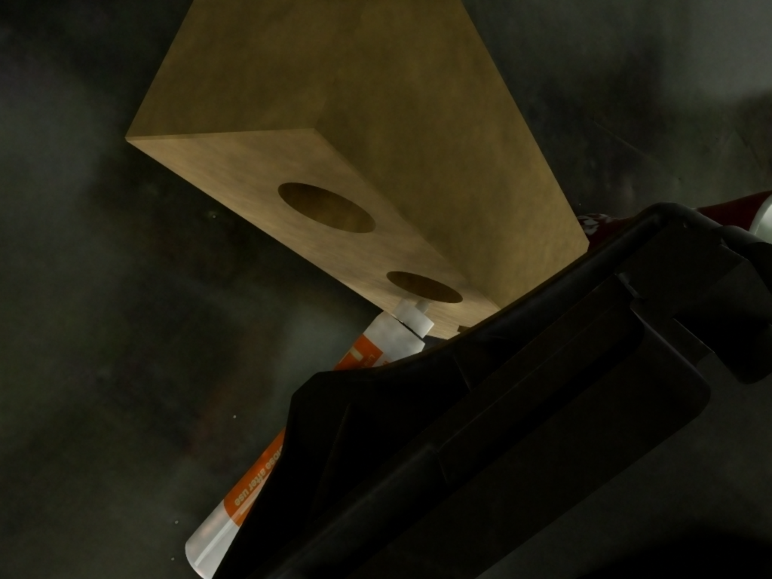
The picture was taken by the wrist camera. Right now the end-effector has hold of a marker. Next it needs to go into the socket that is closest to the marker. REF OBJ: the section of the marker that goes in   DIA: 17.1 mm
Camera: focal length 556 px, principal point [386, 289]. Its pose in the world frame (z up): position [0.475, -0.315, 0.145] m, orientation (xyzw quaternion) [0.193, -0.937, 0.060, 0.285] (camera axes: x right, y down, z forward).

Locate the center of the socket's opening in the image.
[424, 287]

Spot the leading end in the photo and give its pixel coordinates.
[427, 300]

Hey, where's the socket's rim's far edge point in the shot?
[421, 296]

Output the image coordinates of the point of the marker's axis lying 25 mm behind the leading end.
[373, 364]

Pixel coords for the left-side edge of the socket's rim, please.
[386, 275]

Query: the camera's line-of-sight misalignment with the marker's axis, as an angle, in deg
86

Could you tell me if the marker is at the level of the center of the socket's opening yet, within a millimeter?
Yes

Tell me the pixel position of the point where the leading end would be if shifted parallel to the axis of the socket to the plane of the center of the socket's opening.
[427, 298]

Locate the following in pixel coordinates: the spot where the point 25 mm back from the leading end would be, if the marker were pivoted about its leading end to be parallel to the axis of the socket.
[400, 379]

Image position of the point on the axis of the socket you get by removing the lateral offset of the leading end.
[423, 290]

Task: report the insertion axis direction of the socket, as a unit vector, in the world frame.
[0.00, -1.00, 0.00]

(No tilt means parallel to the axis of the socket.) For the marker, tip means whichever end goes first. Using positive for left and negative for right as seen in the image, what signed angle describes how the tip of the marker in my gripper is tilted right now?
-21°

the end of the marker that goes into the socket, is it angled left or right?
right

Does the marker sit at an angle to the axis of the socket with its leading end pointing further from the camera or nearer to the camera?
Nearer

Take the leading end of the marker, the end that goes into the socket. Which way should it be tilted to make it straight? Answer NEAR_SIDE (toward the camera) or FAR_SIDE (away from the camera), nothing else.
FAR_SIDE

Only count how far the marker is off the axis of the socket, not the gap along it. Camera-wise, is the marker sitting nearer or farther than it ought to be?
farther

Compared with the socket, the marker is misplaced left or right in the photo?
Right

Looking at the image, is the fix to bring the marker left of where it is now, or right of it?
The fix is to bring it left.
